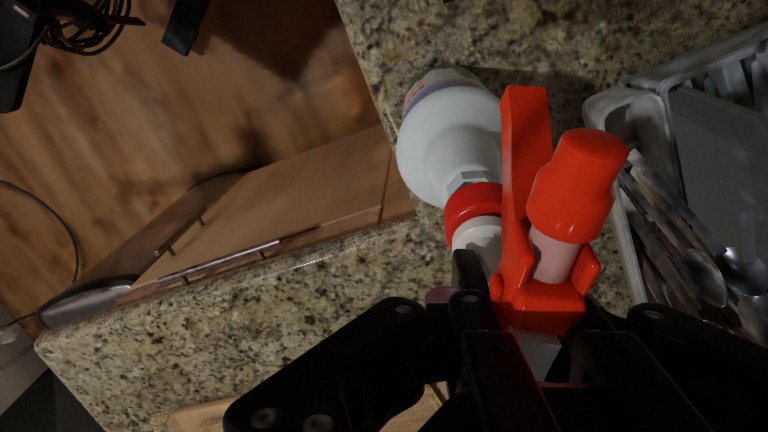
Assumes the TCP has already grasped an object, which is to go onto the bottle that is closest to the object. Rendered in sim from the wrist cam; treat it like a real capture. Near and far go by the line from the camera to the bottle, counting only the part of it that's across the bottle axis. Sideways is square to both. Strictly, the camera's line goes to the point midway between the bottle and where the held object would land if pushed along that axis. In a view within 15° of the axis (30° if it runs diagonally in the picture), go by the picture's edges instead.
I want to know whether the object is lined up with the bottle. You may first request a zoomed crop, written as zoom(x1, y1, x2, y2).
zoom(340, 80, 650, 390)
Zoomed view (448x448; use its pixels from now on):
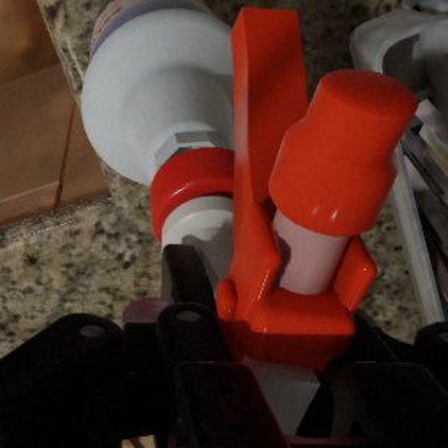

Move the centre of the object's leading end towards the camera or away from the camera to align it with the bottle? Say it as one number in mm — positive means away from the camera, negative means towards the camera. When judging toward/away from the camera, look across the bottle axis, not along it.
+7.6

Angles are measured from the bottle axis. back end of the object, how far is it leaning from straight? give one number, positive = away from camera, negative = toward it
+14°
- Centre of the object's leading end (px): [205, 191]
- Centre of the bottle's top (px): [194, 177]
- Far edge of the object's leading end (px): [218, 230]
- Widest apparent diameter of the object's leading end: 112 px
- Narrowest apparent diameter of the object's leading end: 84 px
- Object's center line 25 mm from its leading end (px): [215, 250]
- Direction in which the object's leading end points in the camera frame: [0.06, -0.64, 0.77]
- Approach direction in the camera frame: [0.06, -0.42, 0.91]
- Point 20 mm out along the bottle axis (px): [201, 201]
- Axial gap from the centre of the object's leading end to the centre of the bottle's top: 29.6 mm
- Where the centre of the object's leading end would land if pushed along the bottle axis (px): [193, 156]
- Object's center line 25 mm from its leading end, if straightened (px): [217, 230]
